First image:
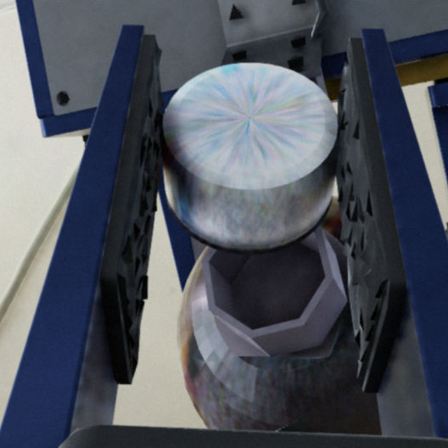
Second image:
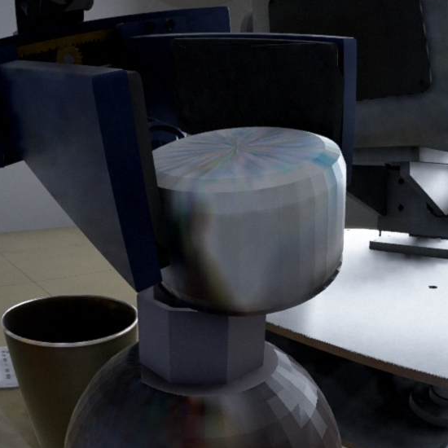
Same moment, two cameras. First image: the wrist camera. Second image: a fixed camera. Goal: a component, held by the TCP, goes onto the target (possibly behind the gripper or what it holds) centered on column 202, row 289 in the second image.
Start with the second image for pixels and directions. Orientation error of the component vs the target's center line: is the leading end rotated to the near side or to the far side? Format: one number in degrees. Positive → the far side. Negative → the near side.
20
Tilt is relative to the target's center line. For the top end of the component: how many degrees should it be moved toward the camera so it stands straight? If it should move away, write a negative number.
-20°
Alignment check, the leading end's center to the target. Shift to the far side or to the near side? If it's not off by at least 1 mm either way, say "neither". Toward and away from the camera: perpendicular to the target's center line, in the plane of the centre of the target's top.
Far side
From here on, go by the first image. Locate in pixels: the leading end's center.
(248, 184)
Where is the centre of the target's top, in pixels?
(264, 268)
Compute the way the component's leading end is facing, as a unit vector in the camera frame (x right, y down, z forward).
[0.04, 0.69, 0.73]
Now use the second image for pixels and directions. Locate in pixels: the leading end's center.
(246, 253)
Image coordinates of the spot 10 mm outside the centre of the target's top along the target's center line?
(202, 240)
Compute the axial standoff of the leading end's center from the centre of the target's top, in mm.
9.8 mm
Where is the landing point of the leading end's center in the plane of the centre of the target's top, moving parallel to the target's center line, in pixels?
(245, 307)
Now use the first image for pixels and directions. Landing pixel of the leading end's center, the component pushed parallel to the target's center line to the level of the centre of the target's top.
(261, 204)
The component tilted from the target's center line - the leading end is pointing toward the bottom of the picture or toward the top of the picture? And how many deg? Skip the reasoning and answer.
Down, 12 deg
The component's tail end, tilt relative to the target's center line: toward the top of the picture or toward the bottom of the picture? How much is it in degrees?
Up, 12 deg
